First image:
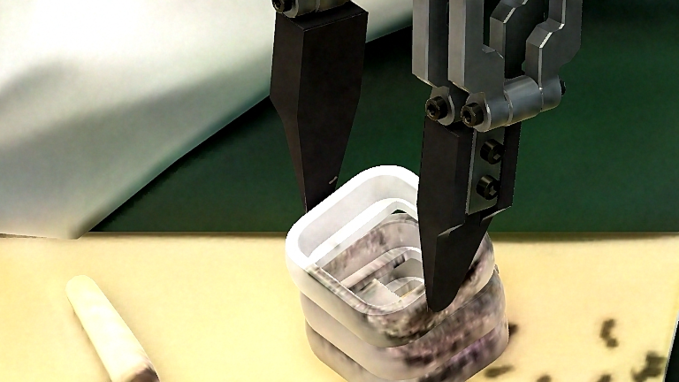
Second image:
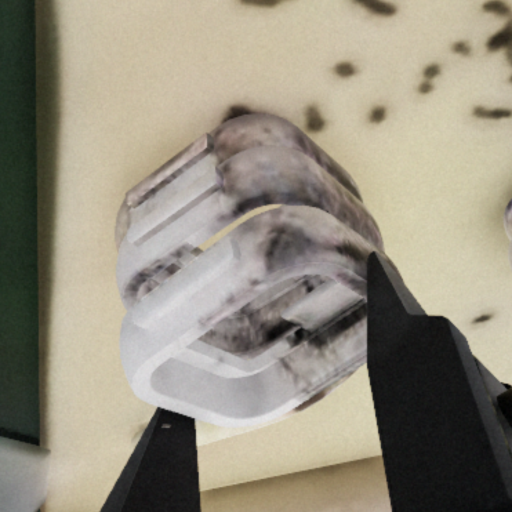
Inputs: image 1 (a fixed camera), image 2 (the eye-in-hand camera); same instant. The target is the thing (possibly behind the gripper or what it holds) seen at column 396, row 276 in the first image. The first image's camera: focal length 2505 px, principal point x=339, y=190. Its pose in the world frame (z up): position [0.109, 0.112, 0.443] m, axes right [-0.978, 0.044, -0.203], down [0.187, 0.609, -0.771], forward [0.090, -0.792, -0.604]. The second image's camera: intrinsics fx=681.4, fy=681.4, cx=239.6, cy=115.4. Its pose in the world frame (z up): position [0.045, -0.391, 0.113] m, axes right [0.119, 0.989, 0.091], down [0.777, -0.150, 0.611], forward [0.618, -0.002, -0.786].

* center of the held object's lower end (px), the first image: x=393, y=267
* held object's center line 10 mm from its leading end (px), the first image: x=383, y=242
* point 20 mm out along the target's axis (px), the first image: x=381, y=218
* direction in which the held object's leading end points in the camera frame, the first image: [0.25, 0.68, 0.69]
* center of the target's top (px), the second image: x=253, y=286
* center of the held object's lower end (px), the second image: x=260, y=302
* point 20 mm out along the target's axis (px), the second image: x=265, y=376
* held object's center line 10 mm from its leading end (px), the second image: x=272, y=347
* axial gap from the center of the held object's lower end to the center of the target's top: 4 mm
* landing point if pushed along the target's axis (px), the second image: x=257, y=286
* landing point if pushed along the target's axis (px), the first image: x=395, y=278

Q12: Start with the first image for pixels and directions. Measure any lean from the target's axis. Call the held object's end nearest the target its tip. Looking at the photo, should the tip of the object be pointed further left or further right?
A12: It should be pointed further left.

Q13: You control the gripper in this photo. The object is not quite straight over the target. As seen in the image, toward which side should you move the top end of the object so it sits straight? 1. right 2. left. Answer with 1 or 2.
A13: 1

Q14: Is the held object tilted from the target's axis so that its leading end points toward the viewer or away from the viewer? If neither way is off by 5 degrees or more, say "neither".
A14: away

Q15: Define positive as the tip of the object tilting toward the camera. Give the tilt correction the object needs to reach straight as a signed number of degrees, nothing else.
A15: 7

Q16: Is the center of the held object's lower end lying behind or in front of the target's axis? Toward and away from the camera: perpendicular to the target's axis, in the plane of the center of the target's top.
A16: in front

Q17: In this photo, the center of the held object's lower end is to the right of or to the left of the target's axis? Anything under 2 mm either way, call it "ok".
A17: ok

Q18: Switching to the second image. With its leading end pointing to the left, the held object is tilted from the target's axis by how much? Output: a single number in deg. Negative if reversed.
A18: 7

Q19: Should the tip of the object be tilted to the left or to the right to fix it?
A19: The tip should be tilted to the right.
